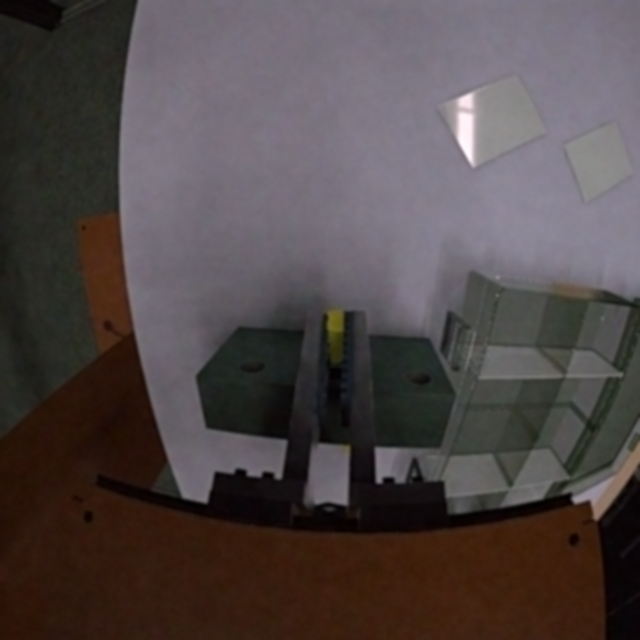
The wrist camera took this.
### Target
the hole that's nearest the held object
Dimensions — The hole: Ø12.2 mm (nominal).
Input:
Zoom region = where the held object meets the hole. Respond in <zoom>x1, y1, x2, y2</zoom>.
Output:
<zoom>270, 260, 400, 390</zoom>
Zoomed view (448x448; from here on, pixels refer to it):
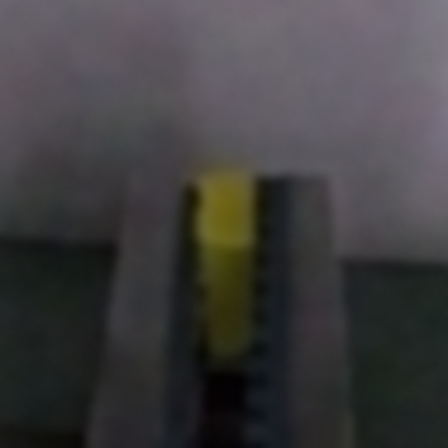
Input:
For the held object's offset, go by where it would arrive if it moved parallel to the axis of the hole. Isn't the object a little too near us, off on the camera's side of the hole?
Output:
No
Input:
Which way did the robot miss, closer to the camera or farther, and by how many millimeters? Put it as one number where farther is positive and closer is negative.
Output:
+3.9 mm
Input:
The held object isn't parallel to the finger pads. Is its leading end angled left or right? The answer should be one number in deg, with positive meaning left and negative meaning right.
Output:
3
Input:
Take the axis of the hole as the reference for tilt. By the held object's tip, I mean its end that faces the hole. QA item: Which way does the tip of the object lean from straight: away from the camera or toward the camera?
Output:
The tip leans 24° away from the camera.
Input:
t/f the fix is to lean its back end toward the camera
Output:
false
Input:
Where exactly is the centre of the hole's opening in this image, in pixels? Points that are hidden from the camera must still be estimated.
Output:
[223, 390]
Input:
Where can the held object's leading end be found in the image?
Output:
[224, 335]
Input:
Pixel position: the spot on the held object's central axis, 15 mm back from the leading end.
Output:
[229, 259]
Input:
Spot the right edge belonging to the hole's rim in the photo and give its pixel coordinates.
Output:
[269, 392]
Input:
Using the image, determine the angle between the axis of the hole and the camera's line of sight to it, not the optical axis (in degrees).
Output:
60
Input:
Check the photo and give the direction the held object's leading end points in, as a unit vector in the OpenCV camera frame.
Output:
[0.00, 0.71, 0.70]
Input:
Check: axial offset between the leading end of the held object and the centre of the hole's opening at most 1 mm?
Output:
no
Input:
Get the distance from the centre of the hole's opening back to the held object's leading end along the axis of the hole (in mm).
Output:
6.2
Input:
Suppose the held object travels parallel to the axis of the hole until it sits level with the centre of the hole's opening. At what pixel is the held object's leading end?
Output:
[222, 376]
